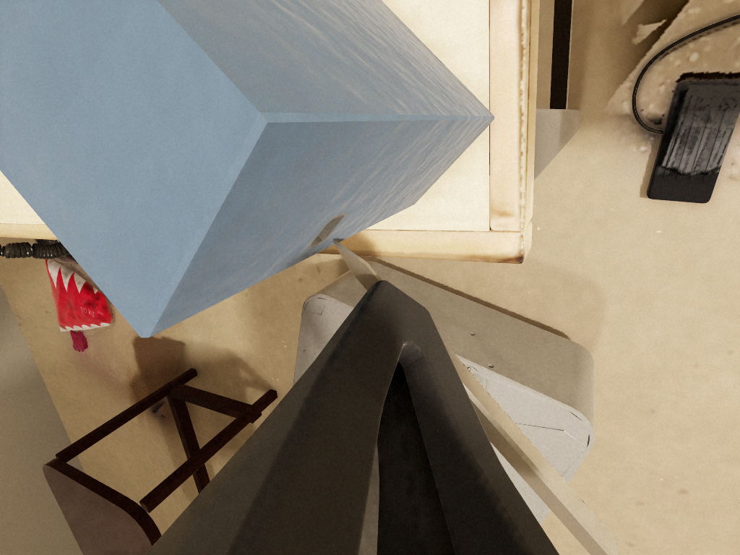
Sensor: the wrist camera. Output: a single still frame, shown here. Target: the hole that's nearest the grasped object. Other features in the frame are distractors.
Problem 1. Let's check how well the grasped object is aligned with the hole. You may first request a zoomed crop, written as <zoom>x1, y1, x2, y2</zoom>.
<zoom>280, 190, 380, 290</zoom>
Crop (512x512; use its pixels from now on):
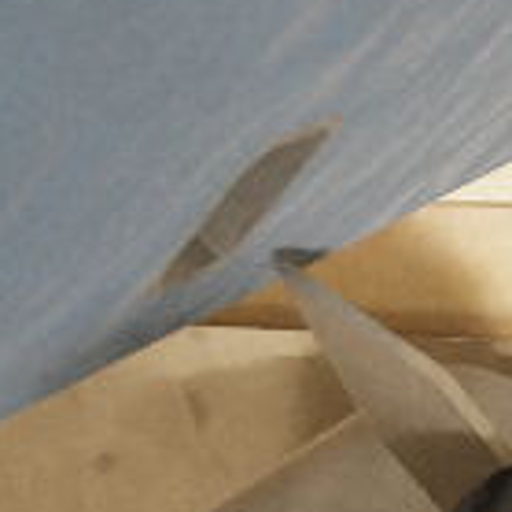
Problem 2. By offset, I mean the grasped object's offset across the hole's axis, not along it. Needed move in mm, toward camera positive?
8 mm
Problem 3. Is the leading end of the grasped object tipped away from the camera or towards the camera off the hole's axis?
Towards
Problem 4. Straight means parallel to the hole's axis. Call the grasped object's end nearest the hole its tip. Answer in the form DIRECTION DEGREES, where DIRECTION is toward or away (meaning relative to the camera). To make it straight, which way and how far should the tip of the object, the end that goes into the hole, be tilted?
away 9.7
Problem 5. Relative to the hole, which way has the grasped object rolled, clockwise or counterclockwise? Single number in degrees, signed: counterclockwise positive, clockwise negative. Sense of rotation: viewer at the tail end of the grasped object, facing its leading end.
20.1
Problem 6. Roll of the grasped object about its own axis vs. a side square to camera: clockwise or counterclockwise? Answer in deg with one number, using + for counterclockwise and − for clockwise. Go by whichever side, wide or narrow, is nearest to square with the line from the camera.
-35.5
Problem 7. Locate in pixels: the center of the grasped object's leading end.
(280, 263)
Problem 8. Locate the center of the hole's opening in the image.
(243, 207)
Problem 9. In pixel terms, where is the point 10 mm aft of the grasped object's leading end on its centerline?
(434, 439)
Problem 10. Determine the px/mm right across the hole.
25.8
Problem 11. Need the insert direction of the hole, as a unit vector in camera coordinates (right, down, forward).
[-0.67, -0.74, 0.07]
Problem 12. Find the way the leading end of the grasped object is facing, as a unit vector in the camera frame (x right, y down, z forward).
[-0.66, -0.75, -0.10]
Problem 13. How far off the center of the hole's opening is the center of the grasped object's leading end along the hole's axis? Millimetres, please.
1 mm
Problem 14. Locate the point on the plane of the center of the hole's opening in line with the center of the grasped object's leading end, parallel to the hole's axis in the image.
(264, 246)
